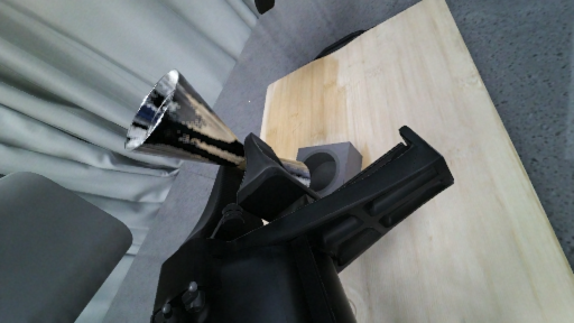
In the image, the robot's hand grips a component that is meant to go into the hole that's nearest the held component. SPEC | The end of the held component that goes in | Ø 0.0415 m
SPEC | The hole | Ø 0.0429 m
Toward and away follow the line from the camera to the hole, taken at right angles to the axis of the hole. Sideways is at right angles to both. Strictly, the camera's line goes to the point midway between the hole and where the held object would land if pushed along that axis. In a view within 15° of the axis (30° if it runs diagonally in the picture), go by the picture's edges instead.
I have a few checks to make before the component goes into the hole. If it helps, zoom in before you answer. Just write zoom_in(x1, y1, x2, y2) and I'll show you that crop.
zoom_in(140, 10, 400, 270)
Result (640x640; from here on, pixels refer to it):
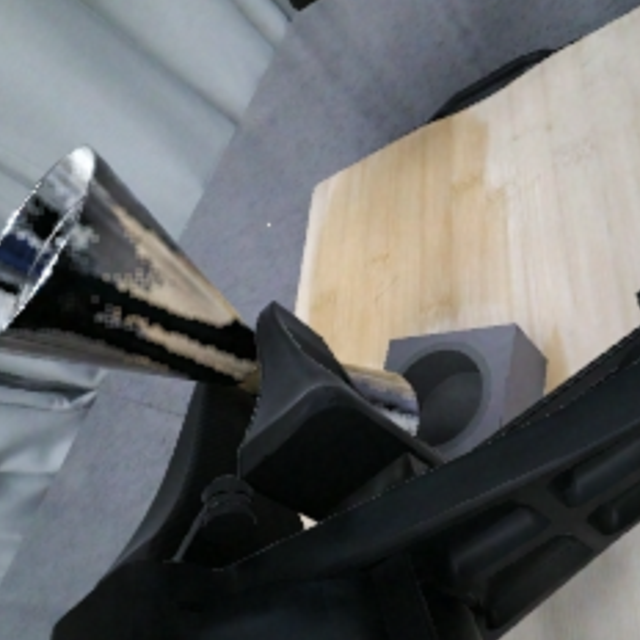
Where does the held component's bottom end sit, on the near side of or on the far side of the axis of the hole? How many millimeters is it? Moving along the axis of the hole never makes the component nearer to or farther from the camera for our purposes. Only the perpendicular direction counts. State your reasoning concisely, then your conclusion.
Leading end at (366, 427), hole at (434, 397)
Gap along the axis ≈ 39.6 mm
Pushed straight in, it lands at (427, 464)
Its miss has a component of 32.8 px to the near side
Scale that way ≈ 2.03 px/mm
Offset = 32.8 / 2.03 = 16.2 mm
=> 16.2 mm to the near side
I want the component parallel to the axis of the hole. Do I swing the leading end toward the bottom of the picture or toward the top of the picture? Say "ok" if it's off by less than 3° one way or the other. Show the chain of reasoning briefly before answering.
Leading end at (366, 427)
50 mm back along its center line: (257, 368)
If it were straight, that would be at (259, 363)
The difference has a component of 5.4 px toward the bottom of the picture
At about 3.63 px/mm, that's 5.4 / 3.63 = 1.5 mm
Its rear end leans asin(1.5 / 50) = 2° that way, so its leading end points toward the top of the picture
=> ok
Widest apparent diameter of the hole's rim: 106 px
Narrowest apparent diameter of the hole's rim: 82 px
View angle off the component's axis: 43°
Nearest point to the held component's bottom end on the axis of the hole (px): (377, 353)
